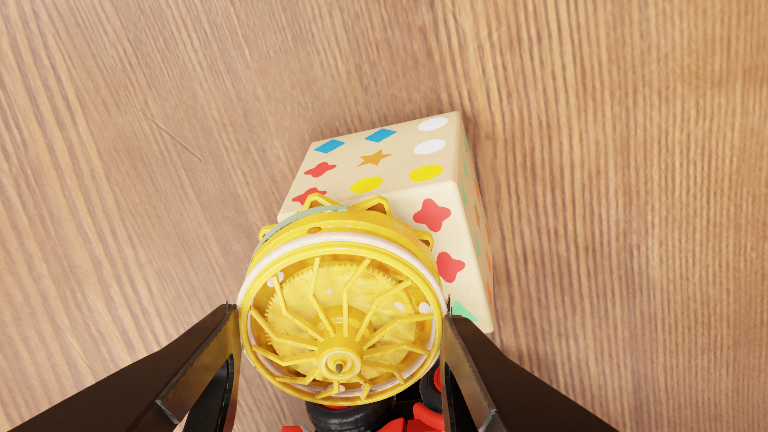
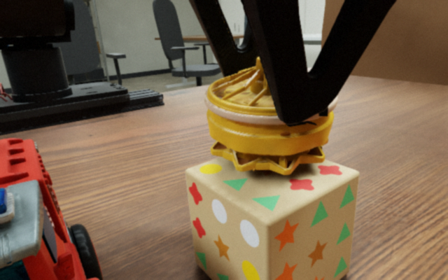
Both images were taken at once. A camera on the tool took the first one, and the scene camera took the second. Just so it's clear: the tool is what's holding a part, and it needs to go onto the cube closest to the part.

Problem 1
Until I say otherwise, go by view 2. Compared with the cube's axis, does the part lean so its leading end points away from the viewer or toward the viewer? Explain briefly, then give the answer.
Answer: If it were straight, the part would be seen about 69° from end-on
It's seen about 62° from end-on
Its back end leans 69 - 62 = 7° toward the viewer, so its leading end points away from the viewer
=> Away

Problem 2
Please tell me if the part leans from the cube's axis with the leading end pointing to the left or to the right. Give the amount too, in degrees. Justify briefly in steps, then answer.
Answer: Leading end at (267, 143)
20 mm back along its center line: (269, 98)
If it were straight, that would be at (267, 97)
The difference has a component of 1.5 px to the right
At about 2.53 px/mm, that's 1.5 / 2.53 = 0.6 mm
Its back end leans asin(0.6 / 20) = 2° that way, so its leading end points to the left
=> Left, 2 degrees

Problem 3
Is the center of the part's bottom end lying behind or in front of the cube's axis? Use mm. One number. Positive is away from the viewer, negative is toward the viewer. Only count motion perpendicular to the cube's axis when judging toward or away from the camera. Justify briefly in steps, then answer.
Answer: View 2: leading end at (267, 143), cube at (269, 169)
View 1: leading end at (345, 271), cube at (388, 277)
Let g be the gap along the axis, d the offset away from view 2's camera, and s the offset to the right in view 2
s ≈ -0.6 mm
In view 2 it looks 10.9 mm out along the axis: 0.9 g + 0.44 d = 10.9
In view 1 it looks -11.5 mm across the axis (right is positive): -0.93 d + 0.36 s = -11.5
Solving: g = 6.2 mm, d = 12.1 mm
=> 12.1

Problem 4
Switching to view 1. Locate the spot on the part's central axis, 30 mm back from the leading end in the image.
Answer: (340, 346)

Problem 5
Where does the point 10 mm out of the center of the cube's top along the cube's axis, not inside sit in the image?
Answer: (385, 298)

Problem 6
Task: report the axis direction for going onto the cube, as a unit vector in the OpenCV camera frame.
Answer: [0.10, -0.49, 0.87]

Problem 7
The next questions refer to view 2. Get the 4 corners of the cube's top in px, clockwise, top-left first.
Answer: (183, 167), (269, 138), (362, 170), (268, 222)

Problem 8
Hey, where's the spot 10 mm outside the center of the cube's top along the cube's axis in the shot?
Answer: (269, 145)

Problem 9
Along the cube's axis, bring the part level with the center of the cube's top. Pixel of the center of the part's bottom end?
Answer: (267, 156)

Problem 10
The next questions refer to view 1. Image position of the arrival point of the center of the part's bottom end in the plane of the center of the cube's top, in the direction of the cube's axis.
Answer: (349, 259)

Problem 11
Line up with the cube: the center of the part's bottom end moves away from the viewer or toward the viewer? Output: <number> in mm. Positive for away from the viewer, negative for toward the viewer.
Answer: 3.2
